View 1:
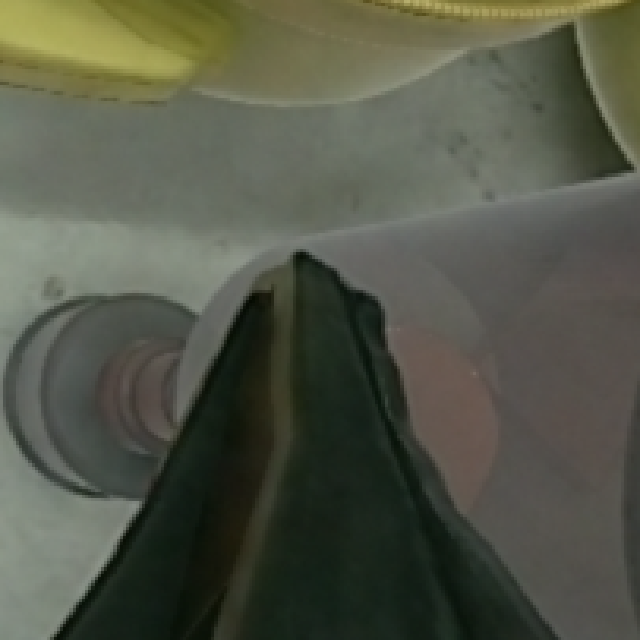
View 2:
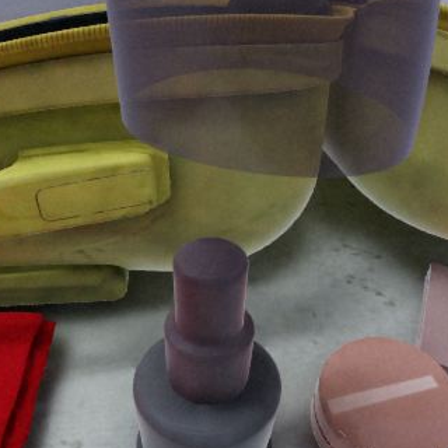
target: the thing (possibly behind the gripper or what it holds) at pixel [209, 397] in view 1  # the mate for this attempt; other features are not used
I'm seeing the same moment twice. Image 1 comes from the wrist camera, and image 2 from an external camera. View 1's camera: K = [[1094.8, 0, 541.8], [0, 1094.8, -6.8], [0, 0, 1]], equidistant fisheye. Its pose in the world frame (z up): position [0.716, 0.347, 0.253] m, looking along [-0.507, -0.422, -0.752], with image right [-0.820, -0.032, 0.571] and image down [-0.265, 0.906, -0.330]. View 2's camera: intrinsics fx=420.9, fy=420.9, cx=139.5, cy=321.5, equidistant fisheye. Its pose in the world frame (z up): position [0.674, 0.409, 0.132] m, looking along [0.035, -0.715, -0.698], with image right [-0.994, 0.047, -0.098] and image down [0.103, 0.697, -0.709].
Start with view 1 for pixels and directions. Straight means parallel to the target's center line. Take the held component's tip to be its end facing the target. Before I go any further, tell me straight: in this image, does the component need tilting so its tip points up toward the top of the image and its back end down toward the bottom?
No

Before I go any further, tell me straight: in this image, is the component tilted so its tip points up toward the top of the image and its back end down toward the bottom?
Yes

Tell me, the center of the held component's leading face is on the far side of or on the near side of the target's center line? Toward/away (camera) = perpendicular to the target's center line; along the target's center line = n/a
far side

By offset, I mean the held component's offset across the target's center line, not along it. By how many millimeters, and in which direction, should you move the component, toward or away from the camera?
10.1 mm toward the camera

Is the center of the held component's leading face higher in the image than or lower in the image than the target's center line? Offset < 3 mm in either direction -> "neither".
neither

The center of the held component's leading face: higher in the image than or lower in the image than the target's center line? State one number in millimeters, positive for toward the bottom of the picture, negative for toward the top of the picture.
1.9

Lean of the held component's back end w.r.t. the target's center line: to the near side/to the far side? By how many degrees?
1 degree to the near side

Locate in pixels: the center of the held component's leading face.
(348,408)

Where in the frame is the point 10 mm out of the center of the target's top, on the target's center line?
(229,397)

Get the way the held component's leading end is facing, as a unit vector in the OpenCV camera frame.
[-0.56, 0.26, 0.79]

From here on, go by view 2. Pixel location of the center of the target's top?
(210,255)

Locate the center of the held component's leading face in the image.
(268,106)

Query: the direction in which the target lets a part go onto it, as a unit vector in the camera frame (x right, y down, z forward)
[0.10, 0.71, 0.70]

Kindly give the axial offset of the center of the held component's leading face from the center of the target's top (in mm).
31.2

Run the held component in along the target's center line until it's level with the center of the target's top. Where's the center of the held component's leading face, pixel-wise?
(259,253)

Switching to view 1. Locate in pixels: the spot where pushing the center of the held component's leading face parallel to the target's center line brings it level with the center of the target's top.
(268,408)

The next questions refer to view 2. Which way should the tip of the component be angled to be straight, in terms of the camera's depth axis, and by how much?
Toward the camera, 4°

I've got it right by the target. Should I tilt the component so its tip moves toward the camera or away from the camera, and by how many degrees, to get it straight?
Tip toward the camera, 4°
